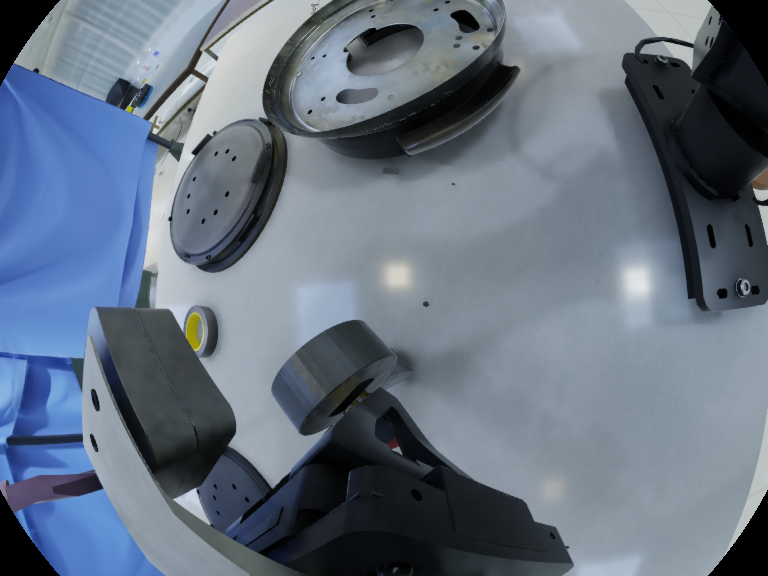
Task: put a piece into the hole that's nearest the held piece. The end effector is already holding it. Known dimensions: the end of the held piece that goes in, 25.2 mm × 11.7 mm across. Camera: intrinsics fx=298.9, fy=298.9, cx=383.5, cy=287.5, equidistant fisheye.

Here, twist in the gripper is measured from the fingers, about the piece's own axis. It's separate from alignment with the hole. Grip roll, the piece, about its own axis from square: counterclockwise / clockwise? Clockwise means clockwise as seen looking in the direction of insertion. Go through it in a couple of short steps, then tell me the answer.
Across its leading end, its midline runs from (343, 413) to (364, 390)
Square in the fingers, that would run from (341, 414) to (365, 389)
So it's rolled about 8° counterclockwise
So: Counterclockwise
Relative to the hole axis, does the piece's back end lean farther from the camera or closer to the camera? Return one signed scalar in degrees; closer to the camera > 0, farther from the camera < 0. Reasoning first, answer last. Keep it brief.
If it were straight, the piece would be seen about 79° from end-on
It's seen about 84° from end-on
Its back end leans 84 - 79 = 5° farther from the camera, so its leading end points closer to the camera
So: -5
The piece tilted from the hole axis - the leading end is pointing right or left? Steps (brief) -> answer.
Leading end at (353, 402)
30 mm back along its center line: (395, 443)
If it were straight, that would be at (392, 446)
The difference has a component of 3.7 px right
At about 2.0 px/mm, that's 3.7 / 2.0 = 1.8 mm
Its back end leans asin(1.8 / 30) = 3° that way, so its leading end points left
So: Left
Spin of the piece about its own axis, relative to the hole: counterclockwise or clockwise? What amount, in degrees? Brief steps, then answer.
Across its leading end, its midline runs from (343, 413) to (364, 390)
Matched to the hole, that would run from (341, 414) to (365, 389)
So it's rolled about 8° counterclockwise
So: Counterclockwise, 8°
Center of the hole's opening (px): (351, 398)
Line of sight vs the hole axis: 78°
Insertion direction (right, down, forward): [-0.66, -0.63, 0.40]
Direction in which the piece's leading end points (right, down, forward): [-0.71, -0.64, 0.30]
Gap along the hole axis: 1.3 mm
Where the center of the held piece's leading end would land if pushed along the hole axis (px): (351, 400)
